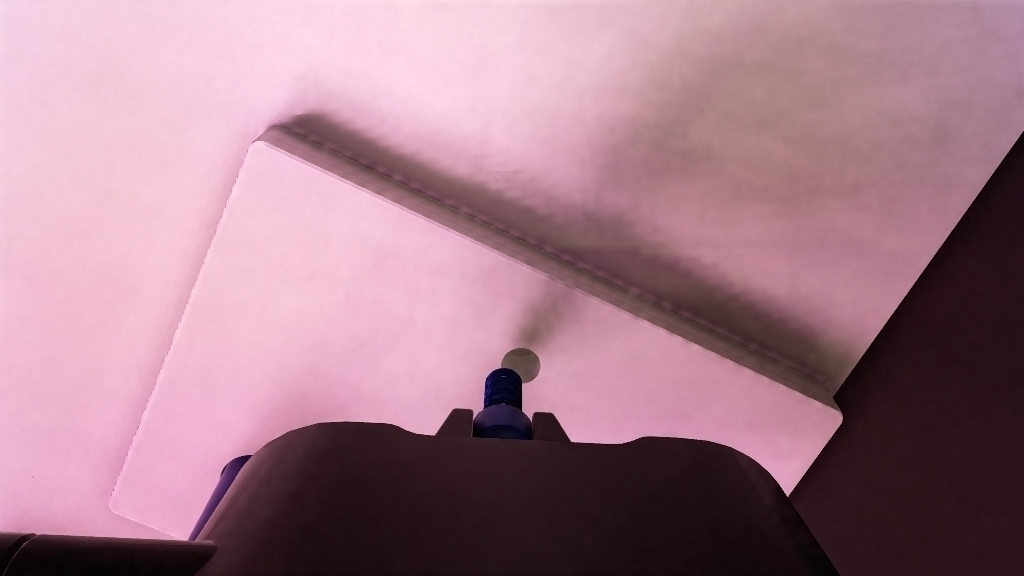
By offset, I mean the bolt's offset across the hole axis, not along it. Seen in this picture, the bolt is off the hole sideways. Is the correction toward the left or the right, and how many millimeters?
Toward the right, 3.9 mm

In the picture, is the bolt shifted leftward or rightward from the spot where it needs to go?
It's shifted leftward.
